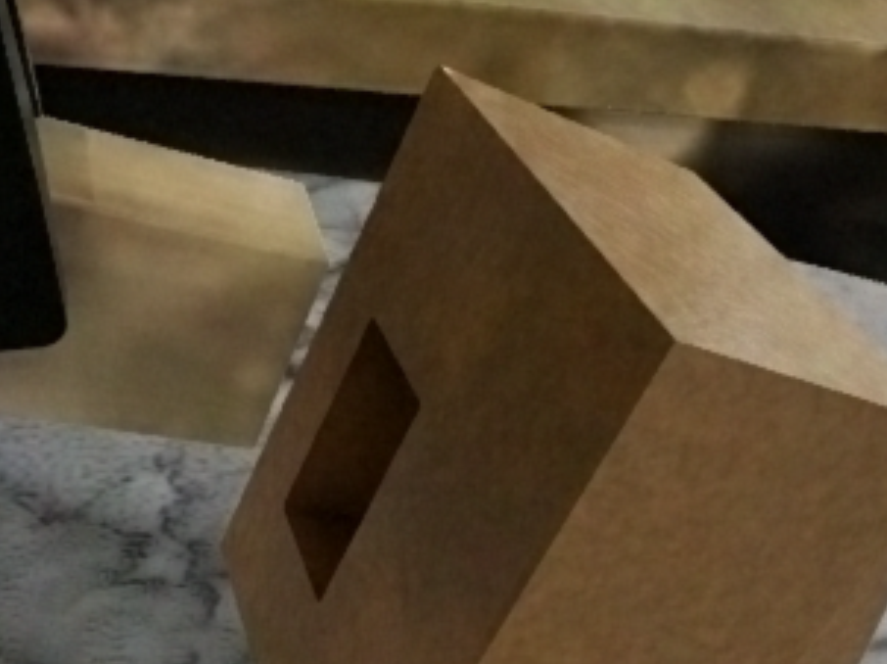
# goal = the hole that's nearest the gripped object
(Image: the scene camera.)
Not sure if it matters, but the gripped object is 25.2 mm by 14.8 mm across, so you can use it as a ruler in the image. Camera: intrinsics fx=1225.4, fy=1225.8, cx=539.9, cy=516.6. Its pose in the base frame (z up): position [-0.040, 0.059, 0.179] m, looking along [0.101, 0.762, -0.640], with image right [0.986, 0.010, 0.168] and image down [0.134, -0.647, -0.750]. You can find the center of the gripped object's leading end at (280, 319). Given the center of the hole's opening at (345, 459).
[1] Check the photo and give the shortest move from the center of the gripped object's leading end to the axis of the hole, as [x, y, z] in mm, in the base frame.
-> [-5.2, -1.9, -15.2]
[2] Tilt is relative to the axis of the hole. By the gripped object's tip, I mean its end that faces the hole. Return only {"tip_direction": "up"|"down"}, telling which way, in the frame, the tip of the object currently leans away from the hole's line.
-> {"tip_direction": "up"}
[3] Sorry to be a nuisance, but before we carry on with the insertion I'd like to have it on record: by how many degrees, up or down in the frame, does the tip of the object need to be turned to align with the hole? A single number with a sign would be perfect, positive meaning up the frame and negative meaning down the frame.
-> -3°
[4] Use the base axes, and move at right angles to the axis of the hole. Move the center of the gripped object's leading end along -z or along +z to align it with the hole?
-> -z
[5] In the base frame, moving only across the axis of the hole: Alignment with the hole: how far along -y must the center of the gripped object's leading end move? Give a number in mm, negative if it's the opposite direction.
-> 1.9
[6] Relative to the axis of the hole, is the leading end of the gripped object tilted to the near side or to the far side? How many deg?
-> near side, 3°
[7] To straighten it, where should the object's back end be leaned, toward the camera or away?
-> It should be leaned toward the camera.
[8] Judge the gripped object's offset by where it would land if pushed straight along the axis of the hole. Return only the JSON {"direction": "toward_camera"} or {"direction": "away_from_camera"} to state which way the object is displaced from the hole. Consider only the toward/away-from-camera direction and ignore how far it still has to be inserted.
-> {"direction": "toward_camera"}
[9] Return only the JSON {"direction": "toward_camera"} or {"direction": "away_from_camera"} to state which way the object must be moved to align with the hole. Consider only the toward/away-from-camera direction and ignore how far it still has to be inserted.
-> {"direction": "away_from_camera"}
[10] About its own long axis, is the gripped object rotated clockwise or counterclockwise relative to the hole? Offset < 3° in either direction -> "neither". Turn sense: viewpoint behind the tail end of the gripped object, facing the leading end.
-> clockwise
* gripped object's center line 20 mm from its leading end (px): (84, 280)
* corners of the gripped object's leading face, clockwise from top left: (305, 181), (333, 262), (255, 452), (235, 367)
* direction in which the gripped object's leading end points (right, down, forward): [0.85, 0.11, 0.52]
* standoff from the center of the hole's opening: 15.0 mm
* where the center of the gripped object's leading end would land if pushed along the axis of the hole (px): (402, 351)
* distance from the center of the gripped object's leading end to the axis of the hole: 16.2 mm
